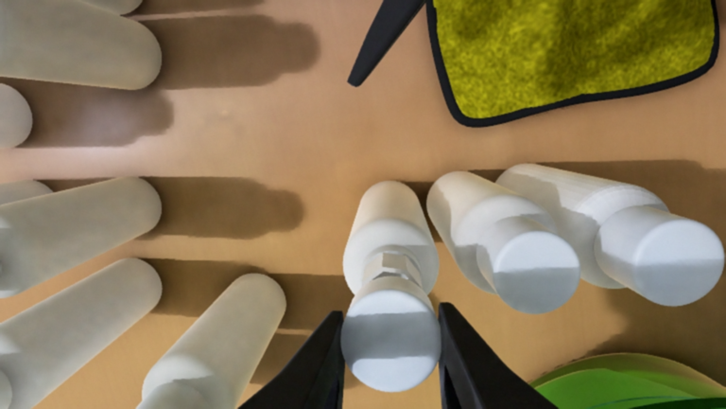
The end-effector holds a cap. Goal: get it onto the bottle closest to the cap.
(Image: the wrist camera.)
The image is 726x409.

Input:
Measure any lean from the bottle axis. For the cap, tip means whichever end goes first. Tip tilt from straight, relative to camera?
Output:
13° away from the camera.
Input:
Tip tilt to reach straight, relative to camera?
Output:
13° toward the camera.
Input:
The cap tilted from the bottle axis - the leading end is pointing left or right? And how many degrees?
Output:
0 degrees
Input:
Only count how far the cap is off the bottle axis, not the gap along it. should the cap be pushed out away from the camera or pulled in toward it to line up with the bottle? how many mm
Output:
pulled in toward the camera, 3.0 mm
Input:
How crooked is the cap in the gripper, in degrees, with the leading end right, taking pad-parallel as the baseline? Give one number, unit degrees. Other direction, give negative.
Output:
0
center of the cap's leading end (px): [391, 319]
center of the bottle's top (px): [391, 297]
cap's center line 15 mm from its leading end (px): [391, 333]
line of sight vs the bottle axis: 23 degrees
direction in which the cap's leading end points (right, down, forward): [0.07, 0.03, 1.00]
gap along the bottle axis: 8.8 mm
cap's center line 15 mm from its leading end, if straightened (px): [391, 345]
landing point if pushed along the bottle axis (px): [390, 306]
